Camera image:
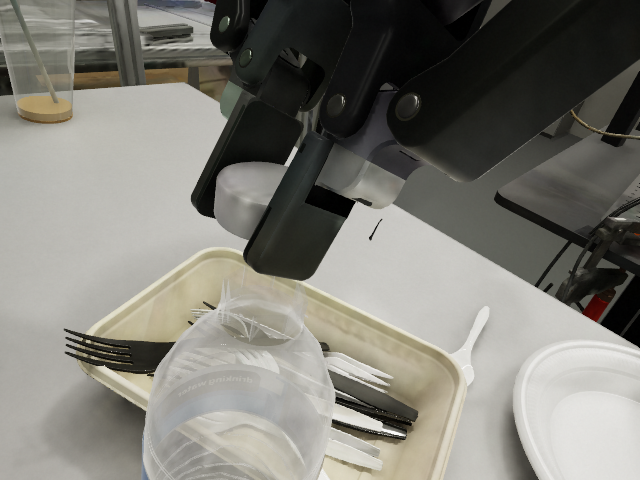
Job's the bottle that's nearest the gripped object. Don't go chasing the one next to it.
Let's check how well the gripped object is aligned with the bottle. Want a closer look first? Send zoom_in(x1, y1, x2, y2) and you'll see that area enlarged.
zoom_in(170, 150, 390, 370)
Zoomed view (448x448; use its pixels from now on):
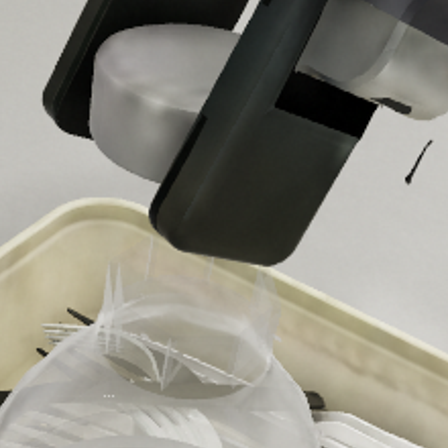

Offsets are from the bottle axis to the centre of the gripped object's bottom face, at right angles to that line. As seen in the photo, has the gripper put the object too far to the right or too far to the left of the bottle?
It has put it too far to the left.

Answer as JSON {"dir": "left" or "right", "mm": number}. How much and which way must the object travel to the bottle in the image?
{"dir": "right", "mm": 3.9}

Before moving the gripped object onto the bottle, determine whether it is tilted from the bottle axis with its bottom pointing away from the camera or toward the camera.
Toward

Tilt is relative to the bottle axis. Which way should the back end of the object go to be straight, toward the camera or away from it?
Toward the camera, by 3°.

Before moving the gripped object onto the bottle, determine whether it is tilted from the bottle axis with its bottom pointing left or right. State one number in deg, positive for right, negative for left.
1

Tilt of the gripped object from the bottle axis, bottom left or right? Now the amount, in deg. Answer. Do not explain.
Right, 1 degree

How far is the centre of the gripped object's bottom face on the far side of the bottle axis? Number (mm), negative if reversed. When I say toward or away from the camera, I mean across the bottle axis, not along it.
16.9

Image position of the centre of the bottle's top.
(195, 285)

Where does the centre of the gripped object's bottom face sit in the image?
(194, 139)

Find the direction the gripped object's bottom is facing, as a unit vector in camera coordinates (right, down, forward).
[-0.19, 0.85, 0.49]

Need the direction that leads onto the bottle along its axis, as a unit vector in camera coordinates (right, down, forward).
[-0.21, 0.82, 0.54]

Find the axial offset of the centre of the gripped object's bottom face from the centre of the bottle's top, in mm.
12.3 mm

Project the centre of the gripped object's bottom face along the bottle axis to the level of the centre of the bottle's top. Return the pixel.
(181, 208)

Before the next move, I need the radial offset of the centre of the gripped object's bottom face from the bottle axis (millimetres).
17.4 mm
